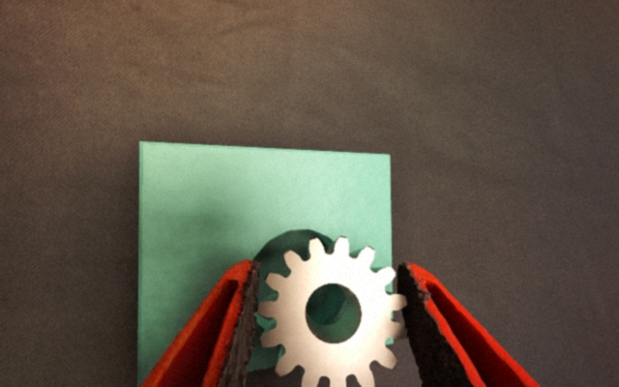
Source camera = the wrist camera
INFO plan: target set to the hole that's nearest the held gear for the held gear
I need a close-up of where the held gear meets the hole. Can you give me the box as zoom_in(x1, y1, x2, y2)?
zoom_in(210, 167, 430, 387)
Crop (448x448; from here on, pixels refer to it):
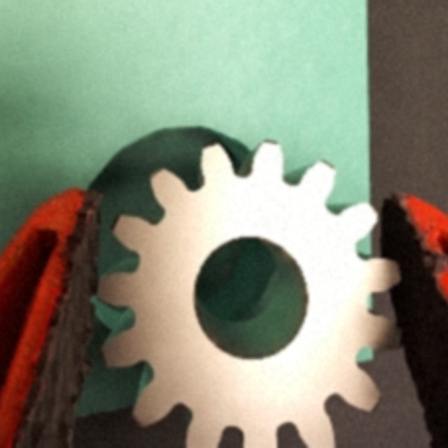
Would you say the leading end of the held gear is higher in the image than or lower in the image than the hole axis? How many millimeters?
3.8 mm lower
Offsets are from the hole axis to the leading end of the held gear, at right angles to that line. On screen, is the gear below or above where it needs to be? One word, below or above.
below
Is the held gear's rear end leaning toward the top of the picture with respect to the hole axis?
Yes
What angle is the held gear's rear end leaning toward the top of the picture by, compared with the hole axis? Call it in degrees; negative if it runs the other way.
13
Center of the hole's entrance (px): [184, 236]
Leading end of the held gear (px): [235, 276]
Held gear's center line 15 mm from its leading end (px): [243, 286]
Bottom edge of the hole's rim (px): [184, 348]
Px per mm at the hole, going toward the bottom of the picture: 5.2
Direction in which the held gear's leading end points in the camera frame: [-0.03, 0.25, 0.97]
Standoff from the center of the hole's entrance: 14.2 mm
